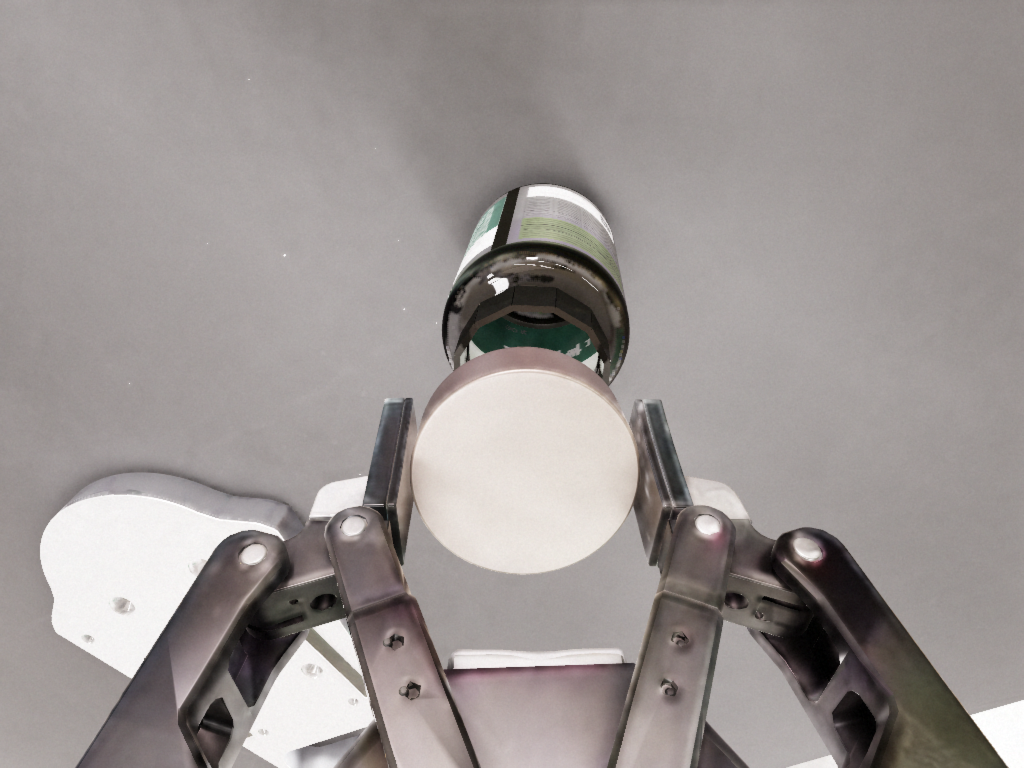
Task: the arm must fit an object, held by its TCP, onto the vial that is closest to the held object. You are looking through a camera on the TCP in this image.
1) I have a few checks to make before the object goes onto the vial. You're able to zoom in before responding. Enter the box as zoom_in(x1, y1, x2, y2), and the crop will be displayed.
zoom_in(310, 200, 730, 620)
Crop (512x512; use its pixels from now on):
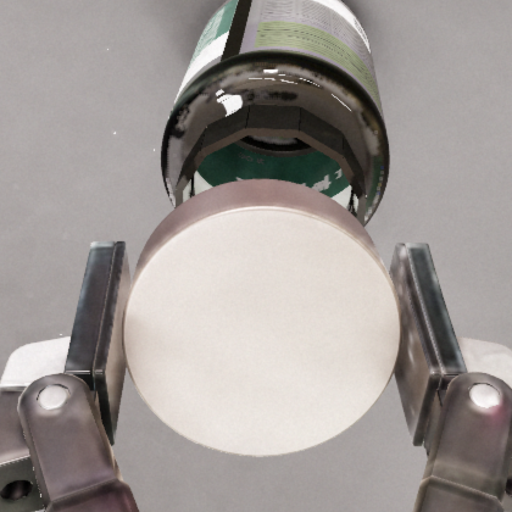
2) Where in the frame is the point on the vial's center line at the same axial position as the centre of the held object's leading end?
[262, 292]
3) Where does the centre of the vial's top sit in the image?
[269, 216]
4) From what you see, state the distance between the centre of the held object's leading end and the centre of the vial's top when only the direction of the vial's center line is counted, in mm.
32.8 mm
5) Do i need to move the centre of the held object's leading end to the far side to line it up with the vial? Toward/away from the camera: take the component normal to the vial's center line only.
No
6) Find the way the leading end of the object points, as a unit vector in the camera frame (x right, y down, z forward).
[-0.02, -0.35, 0.94]
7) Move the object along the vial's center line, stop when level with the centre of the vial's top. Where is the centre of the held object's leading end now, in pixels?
[266, 222]
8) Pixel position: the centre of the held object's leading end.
[259, 299]
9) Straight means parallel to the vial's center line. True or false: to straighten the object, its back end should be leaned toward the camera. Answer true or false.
false
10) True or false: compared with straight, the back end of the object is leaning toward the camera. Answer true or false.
true
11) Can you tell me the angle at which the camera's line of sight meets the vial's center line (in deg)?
30°
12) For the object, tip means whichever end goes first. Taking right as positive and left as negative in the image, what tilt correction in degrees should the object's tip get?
4°
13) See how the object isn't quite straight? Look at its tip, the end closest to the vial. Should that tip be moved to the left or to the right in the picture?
Right
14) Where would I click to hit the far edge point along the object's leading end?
[250, 408]
